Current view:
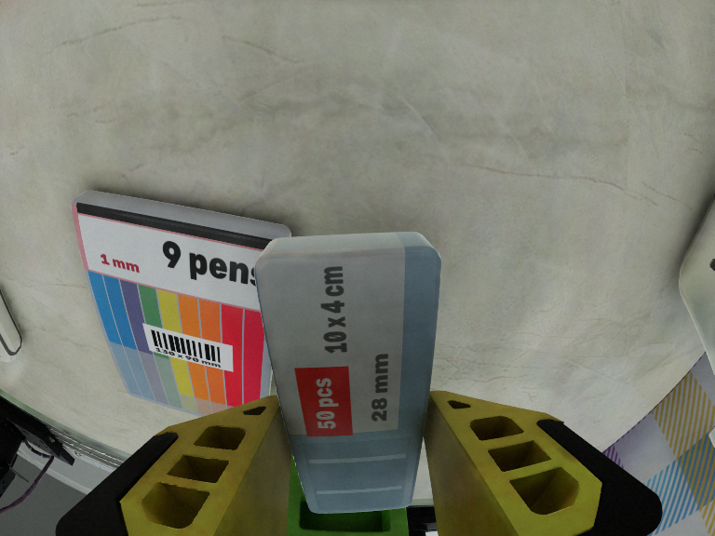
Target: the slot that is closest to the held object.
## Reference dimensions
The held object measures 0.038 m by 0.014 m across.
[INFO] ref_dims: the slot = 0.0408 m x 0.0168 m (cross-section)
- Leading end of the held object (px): [359, 498]
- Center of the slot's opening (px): [345, 514]
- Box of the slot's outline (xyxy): [298, 494, 391, 531]
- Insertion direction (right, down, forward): [-0.24, 0.81, 0.53]
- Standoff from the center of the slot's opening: 24.8 mm
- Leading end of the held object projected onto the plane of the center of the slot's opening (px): [346, 512]

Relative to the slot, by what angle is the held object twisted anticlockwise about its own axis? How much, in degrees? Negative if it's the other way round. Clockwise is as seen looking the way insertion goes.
0.2

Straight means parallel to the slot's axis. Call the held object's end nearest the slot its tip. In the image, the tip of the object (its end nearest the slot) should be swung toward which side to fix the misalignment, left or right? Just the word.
left

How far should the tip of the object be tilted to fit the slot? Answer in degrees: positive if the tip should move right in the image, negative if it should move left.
-15.3°

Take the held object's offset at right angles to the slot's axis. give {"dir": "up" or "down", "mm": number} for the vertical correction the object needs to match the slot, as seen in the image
{"dir": "down", "mm": 1.3}

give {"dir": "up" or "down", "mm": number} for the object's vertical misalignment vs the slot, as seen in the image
{"dir": "up", "mm": 1.3}

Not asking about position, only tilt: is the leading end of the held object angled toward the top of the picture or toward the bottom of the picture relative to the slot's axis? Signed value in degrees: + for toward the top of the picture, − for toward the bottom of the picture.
-12.5

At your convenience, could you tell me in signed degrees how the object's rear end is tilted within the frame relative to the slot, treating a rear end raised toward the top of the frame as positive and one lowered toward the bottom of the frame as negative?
+12.5°

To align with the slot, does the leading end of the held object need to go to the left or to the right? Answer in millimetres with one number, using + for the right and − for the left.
-0.1

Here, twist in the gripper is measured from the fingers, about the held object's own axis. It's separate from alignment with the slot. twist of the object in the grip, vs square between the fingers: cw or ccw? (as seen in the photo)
ccw

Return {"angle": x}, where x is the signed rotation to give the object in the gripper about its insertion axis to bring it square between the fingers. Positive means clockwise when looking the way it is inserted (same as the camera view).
{"angle": 1.6}
